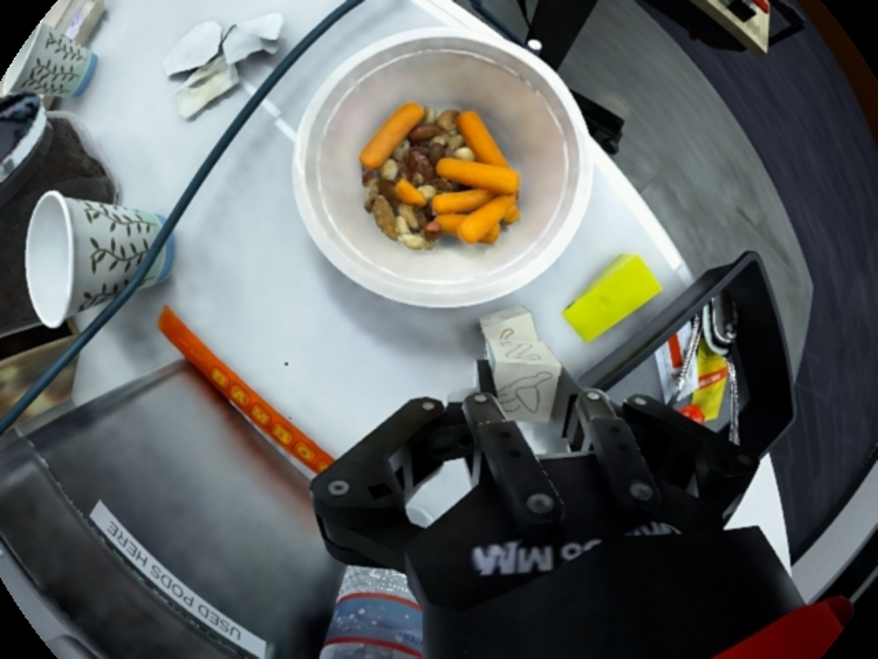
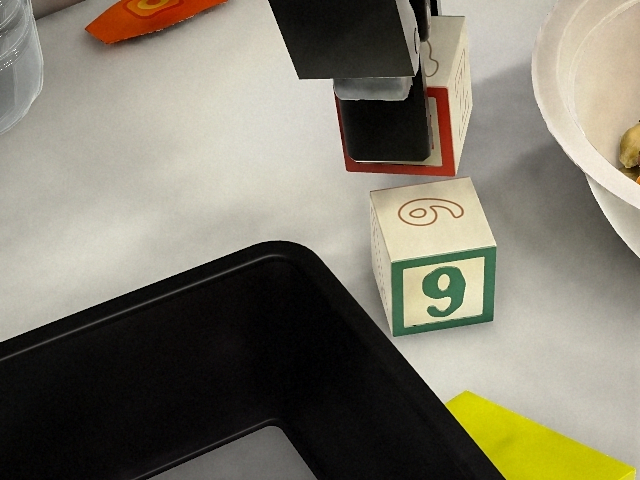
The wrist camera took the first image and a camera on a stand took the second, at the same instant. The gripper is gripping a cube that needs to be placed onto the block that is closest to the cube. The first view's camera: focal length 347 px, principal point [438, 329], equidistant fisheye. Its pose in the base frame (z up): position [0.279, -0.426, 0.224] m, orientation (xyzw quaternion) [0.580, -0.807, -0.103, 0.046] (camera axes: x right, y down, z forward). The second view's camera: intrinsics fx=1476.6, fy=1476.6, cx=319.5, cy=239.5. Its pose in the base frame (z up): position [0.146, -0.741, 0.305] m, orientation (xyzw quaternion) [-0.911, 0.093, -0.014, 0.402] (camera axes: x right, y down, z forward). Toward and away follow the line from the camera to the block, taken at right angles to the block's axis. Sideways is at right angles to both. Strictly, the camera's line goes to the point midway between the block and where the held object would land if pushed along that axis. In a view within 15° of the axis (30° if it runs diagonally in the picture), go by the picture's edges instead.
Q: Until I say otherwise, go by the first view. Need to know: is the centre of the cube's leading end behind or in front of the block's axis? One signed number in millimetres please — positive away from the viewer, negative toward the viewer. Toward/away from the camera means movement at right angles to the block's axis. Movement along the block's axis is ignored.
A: 3.2
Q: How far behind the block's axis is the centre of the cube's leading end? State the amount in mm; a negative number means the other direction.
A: 3.2
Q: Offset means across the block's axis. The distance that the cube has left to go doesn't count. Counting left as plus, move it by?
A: -6.6 mm
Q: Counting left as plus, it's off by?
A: 6.6 mm
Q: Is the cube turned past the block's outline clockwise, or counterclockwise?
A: clockwise
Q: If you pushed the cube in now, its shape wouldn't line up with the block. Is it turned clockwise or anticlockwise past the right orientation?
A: It's turned clockwise past it.
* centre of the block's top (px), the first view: [513, 343]
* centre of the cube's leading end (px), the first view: [512, 367]
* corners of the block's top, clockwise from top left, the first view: [480, 327], [531, 311], [543, 358], [495, 374]
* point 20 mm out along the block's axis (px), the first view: [519, 353]
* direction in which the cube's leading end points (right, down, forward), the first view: [0.02, -0.30, 0.95]
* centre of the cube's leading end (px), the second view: [410, 137]
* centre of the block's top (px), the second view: [431, 217]
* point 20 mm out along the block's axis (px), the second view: [431, 162]
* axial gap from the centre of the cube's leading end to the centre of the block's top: 24.7 mm
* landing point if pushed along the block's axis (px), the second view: [411, 206]
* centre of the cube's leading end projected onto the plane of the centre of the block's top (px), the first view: [505, 353]
